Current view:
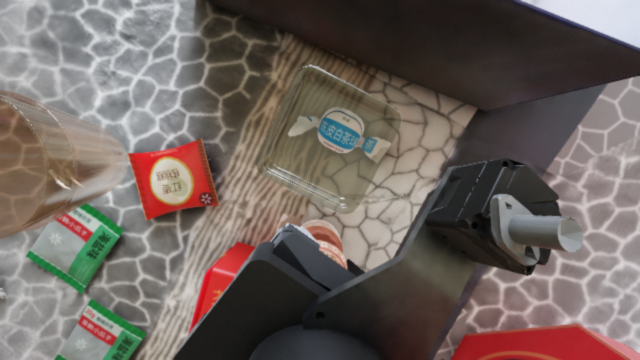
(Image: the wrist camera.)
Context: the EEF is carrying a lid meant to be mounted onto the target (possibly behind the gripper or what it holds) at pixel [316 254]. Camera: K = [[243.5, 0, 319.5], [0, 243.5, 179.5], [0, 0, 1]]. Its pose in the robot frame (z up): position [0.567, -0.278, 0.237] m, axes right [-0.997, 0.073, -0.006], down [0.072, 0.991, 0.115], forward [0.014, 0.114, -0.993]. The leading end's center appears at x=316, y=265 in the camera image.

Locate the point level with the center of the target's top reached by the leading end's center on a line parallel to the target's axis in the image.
x=317, y=252
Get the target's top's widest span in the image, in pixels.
47 px
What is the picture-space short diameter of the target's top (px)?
44 px
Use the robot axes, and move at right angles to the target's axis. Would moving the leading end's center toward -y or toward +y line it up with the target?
+y
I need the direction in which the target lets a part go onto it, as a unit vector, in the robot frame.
[0.00, 0.00, -1.00]
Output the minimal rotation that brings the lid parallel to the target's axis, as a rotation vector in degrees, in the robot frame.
[14, -7, 0]
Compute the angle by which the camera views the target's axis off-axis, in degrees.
24°
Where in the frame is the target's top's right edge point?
x=339, y=255
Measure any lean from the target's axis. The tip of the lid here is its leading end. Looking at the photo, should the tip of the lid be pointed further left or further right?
It should be pointed further left.
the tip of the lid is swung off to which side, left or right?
right
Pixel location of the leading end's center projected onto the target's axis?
x=315, y=267
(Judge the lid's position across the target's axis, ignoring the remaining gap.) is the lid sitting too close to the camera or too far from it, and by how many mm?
too close to the camera, 1.6 mm
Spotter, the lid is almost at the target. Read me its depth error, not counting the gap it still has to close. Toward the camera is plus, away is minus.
+1.6 mm
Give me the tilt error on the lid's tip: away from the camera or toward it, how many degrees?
Toward the camera, 15°
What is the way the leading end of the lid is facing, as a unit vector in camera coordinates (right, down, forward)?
[0.11, -0.36, 0.93]
